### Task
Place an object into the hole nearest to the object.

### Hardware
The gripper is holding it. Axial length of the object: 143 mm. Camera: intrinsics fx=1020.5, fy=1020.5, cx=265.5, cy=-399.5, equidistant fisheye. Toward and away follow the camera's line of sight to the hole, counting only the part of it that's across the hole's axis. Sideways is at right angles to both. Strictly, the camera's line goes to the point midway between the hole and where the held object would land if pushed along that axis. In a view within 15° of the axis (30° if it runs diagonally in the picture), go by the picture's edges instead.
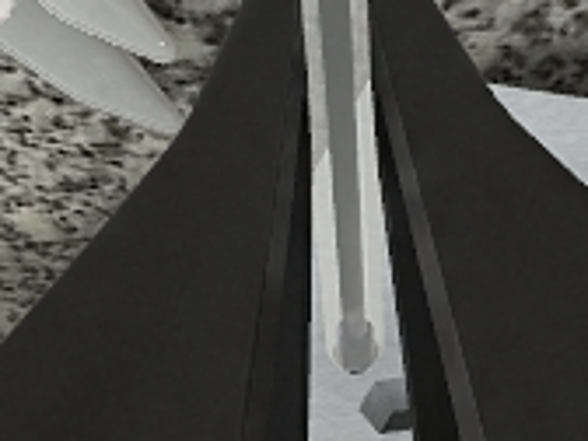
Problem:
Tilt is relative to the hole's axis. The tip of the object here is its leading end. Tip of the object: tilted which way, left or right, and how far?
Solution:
12° to the left

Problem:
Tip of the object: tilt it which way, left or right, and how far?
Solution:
12° to the right

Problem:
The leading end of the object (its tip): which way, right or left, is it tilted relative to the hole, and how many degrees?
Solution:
Left, 12°

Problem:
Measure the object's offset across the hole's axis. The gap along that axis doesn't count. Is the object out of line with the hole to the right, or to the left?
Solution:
left

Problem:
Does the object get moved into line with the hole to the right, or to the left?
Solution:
right

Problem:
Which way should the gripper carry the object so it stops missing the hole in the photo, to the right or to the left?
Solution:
It should carry it to the right.

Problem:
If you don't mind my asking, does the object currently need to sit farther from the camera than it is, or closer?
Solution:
closer

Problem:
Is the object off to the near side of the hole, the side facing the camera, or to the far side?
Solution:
far

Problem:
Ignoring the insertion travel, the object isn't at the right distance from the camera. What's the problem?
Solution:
It's too far from the camera.

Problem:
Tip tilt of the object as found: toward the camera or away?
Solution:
As found, the tip is tilted 2° toward the camera.
